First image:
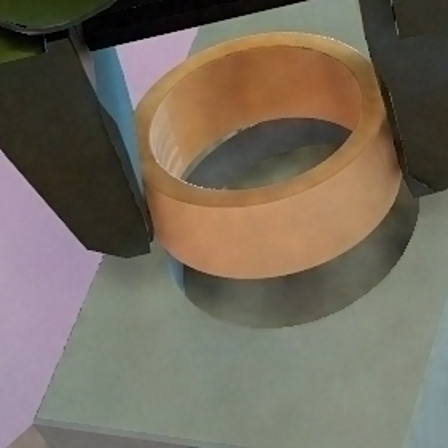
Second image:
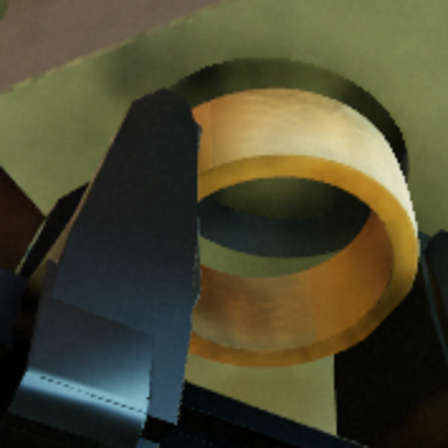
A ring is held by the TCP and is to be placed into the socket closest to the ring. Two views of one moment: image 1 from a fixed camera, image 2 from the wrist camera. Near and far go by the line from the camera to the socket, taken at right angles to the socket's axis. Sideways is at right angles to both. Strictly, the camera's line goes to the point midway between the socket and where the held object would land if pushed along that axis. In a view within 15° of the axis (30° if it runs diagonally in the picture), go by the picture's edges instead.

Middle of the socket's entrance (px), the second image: (273, 165)
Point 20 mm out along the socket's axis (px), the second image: (258, 264)
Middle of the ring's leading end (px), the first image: (275, 187)
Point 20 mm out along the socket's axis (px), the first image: (254, 139)
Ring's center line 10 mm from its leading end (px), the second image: (272, 245)
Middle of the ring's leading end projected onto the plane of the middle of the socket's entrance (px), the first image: (288, 214)
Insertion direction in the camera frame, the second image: [0.10, -0.61, 0.79]
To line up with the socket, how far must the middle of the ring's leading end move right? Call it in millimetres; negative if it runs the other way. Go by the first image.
+0.3
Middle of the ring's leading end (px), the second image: (267, 198)
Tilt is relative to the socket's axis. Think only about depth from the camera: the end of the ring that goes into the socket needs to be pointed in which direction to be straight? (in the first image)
Away from the camera
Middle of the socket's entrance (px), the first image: (291, 215)
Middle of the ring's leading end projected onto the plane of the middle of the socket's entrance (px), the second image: (272, 163)
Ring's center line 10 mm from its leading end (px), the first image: (262, 139)
